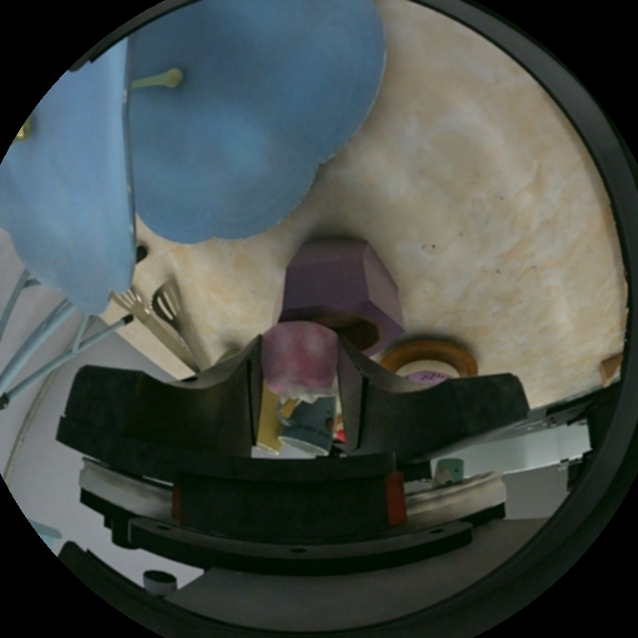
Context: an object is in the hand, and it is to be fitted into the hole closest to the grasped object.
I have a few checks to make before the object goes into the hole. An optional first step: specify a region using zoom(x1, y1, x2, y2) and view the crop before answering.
zoom(100, 160, 410, 470)
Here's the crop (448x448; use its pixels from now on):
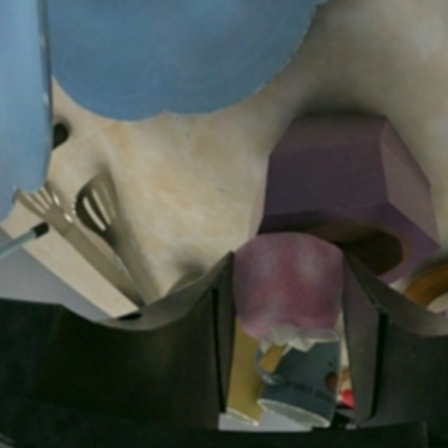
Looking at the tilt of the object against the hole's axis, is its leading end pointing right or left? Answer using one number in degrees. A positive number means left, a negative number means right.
+1.1
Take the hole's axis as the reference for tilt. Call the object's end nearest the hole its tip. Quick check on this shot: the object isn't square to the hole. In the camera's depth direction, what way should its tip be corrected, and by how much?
Toward the camera, 5.9°
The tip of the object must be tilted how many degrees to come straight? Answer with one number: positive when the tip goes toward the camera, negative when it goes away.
+5.9°
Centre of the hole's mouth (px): (340, 258)
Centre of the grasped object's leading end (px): (288, 265)
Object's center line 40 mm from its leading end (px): (287, 349)
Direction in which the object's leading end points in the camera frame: [-0.02, -0.80, 0.59]
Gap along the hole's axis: 3.8 mm
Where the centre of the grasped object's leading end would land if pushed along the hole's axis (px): (289, 257)
